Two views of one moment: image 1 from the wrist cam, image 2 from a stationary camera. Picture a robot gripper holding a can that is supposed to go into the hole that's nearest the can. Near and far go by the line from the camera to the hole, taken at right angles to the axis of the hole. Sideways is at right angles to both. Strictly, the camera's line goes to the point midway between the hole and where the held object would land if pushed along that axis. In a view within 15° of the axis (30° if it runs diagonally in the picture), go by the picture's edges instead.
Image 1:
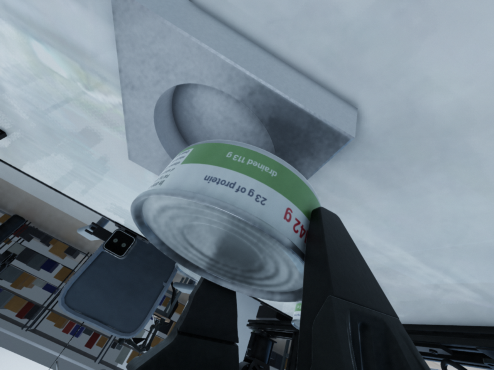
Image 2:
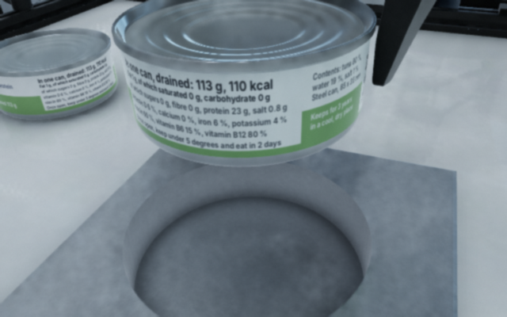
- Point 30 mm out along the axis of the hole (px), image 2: (243,158)
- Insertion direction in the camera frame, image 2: [0.03, 0.82, 0.57]
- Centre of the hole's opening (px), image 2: (246,228)
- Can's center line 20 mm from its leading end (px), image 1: (230,230)
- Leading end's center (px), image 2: (248,107)
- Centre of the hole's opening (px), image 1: (212,149)

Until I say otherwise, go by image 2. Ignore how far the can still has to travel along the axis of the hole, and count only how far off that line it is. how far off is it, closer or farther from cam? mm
farther, 34.0 mm

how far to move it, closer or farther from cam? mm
closer, 34.0 mm
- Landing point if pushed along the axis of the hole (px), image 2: (250,171)
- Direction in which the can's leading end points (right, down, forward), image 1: [0.35, -0.71, 0.61]

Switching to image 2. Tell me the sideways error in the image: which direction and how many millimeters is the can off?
Right, 2.3 mm

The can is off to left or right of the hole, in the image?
Right
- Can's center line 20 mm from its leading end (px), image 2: (245,57)
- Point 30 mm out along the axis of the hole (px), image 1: (189,181)

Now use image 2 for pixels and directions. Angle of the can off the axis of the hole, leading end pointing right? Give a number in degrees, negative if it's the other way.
0
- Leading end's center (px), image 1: (244,200)
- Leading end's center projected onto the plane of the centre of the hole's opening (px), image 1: (261,164)
